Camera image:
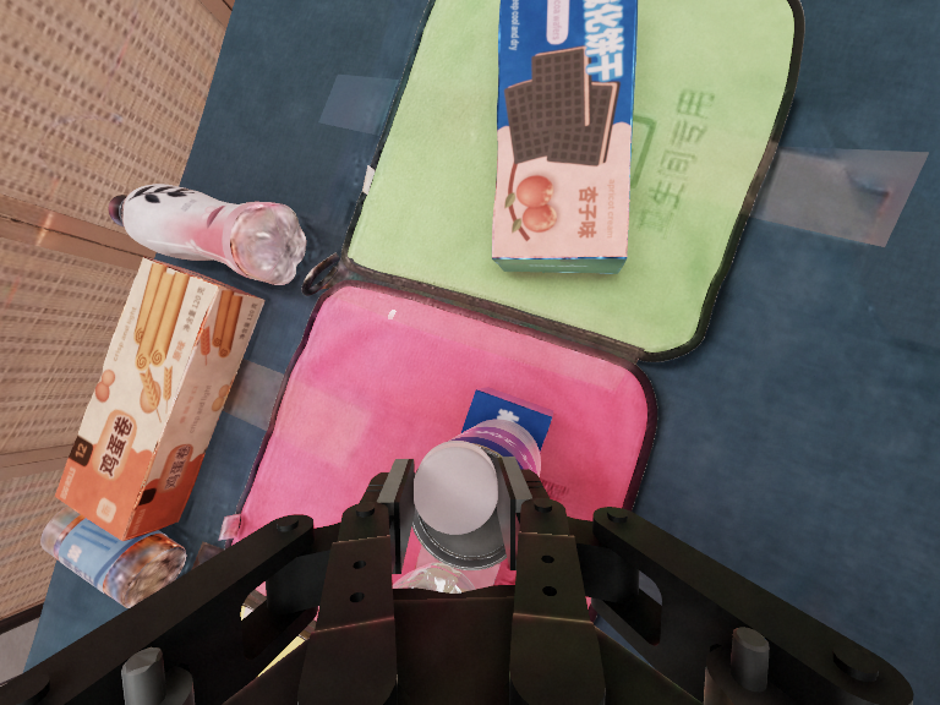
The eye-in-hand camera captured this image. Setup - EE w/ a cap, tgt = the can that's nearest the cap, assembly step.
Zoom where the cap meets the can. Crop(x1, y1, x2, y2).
crop(360, 340, 660, 640)
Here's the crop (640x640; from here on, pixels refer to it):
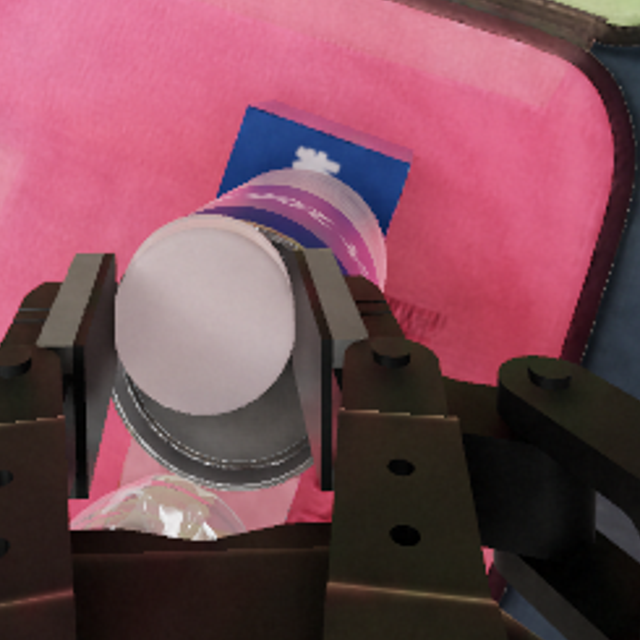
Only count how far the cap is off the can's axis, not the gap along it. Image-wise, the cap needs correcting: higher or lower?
Lower
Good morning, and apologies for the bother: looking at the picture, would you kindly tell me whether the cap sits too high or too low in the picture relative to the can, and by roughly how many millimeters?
Too high, by 11 mm
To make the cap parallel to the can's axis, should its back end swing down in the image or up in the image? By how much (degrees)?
1° up
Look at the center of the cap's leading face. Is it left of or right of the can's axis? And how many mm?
3 mm left
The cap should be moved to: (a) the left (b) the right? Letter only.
b
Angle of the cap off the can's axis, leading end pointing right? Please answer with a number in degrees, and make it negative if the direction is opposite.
-13
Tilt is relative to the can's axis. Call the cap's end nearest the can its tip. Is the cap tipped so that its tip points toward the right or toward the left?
Its tip points toward the left.
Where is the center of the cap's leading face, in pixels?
(206, 299)
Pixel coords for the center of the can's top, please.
(228, 351)
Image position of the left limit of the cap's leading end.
(121, 300)
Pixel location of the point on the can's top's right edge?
(339, 358)
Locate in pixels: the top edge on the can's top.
(228, 238)
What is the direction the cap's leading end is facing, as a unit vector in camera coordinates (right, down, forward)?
[-0.01, 0.05, 1.00]
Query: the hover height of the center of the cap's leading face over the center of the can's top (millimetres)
7
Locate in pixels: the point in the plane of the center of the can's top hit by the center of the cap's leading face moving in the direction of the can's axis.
(215, 291)
